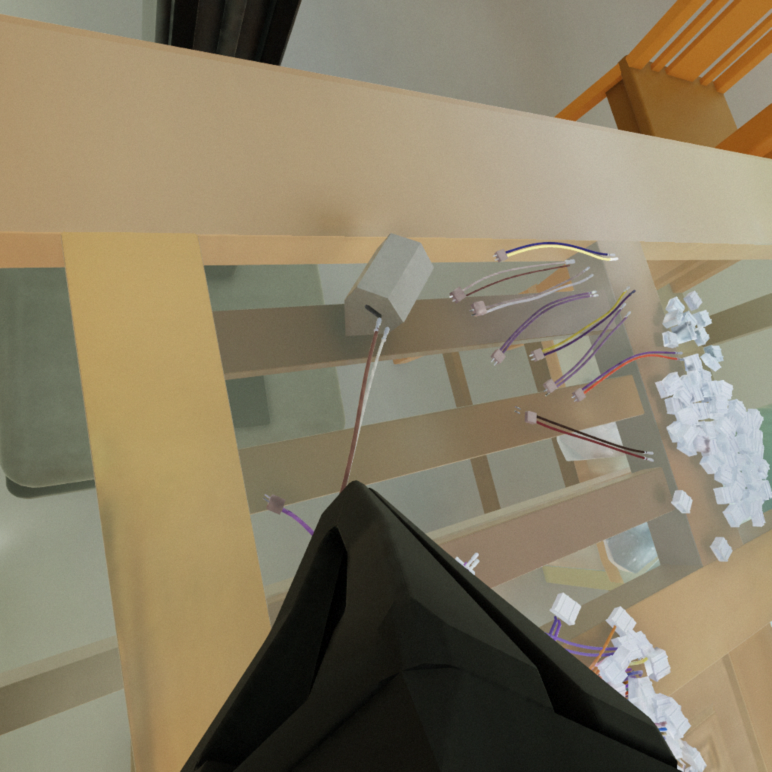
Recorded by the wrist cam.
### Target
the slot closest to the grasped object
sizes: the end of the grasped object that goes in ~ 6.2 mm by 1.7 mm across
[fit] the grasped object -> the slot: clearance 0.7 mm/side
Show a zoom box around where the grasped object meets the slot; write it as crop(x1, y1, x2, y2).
crop(330, 280, 440, 390)
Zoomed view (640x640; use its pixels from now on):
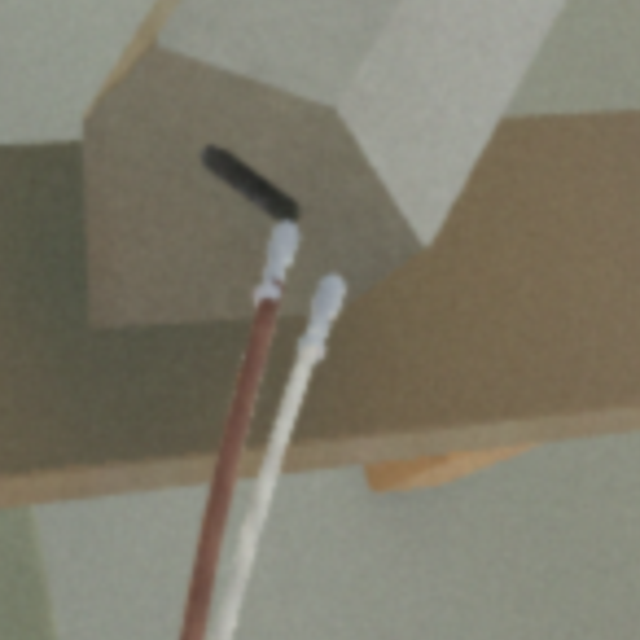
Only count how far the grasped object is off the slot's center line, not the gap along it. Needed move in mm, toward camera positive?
-2.7 mm
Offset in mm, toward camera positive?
2.7 mm
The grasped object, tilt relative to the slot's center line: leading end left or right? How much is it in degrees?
Left, 10 degrees
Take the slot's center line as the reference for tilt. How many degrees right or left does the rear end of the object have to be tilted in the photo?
10° left.
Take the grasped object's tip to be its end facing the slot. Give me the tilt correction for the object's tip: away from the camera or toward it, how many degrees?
Toward the camera, 17°
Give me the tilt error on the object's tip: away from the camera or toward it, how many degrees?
Away from the camera, 17°
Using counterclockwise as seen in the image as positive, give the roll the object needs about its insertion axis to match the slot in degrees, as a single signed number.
17
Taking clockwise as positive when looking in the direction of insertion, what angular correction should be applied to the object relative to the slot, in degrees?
-17°
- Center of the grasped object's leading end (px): [311, 252]
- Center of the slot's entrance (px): [250, 184]
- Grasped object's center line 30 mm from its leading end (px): [218, 600]
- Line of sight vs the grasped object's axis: 42 degrees
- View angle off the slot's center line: 57 degrees
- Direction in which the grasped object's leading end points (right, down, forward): [0.17, -0.73, 0.66]
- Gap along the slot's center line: 3.7 mm
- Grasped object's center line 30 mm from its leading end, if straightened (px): [93, 632]
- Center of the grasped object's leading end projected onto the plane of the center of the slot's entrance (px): [336, 208]
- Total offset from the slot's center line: 6.1 mm
